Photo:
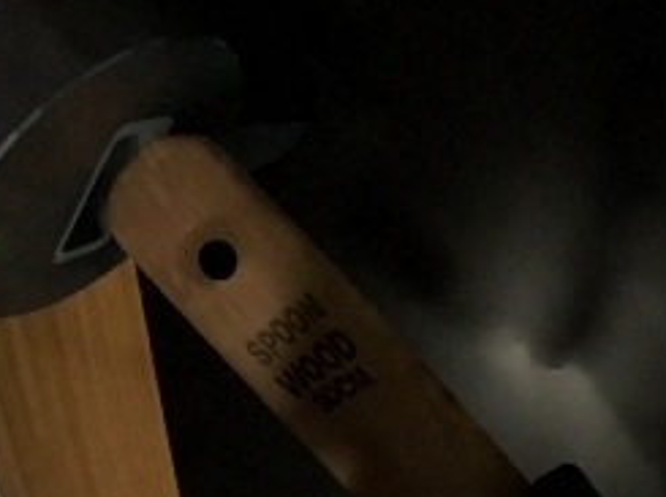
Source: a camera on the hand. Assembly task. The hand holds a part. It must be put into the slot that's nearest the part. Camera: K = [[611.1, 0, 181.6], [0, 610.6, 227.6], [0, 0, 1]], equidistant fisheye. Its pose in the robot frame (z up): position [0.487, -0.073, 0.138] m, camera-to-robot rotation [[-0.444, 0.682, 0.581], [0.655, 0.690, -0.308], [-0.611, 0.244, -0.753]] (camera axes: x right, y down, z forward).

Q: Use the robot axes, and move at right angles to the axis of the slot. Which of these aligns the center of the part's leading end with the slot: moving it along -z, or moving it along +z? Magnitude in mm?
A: +z, 0.9 mm
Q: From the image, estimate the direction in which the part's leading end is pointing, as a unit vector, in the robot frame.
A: [-0.07, -0.99, 0.07]
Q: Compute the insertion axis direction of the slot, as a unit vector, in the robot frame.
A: [0.00, -1.00, 0.00]
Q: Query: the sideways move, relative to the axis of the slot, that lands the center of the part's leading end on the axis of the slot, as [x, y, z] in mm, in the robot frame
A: [7.7, 0.0, 0.9]
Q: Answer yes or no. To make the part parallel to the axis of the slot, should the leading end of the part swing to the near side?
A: No
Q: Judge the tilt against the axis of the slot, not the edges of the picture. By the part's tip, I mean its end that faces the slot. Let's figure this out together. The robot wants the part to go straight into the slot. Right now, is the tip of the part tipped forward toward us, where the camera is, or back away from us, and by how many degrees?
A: Forward toward us, 6 degrees.
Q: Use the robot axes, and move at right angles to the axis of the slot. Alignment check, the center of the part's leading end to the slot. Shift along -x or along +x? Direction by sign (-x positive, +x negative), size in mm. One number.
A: -7.7
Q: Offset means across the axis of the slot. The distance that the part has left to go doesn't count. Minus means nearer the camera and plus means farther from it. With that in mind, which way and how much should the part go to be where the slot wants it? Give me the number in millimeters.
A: +4.1 mm
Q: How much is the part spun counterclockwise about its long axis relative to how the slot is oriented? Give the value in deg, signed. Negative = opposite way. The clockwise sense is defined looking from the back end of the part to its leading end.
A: -16
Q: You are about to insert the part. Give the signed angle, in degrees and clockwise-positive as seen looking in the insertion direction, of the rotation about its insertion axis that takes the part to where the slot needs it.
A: -16°
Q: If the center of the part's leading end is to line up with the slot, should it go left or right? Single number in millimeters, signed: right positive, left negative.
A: -6.6
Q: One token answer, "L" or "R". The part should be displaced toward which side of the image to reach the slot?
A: L
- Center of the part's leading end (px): (135, 161)
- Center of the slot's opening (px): (110, 193)
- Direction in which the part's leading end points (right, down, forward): [-0.66, -0.72, 0.21]
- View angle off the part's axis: 70 deg
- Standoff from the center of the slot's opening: 0.7 mm
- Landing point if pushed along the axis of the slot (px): (132, 158)
